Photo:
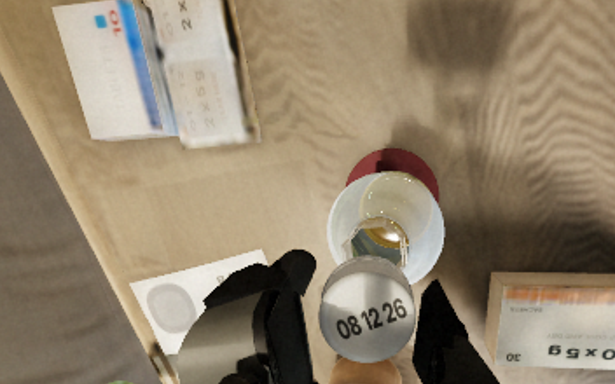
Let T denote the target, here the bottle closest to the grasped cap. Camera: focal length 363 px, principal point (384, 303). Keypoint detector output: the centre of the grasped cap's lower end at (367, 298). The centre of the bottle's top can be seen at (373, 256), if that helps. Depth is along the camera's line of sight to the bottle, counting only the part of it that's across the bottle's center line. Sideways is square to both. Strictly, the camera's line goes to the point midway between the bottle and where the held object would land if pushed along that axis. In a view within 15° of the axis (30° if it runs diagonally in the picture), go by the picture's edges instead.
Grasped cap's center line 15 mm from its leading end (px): (367, 313)
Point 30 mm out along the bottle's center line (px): (364, 276)
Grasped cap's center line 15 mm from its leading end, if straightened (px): (362, 314)
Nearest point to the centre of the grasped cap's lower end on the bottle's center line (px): (368, 267)
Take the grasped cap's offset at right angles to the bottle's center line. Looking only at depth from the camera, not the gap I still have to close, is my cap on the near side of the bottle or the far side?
It's on the far side.
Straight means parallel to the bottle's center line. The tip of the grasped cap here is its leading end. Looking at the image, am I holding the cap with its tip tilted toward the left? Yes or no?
Yes
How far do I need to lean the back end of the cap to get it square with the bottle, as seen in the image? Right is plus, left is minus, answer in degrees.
-6.0°
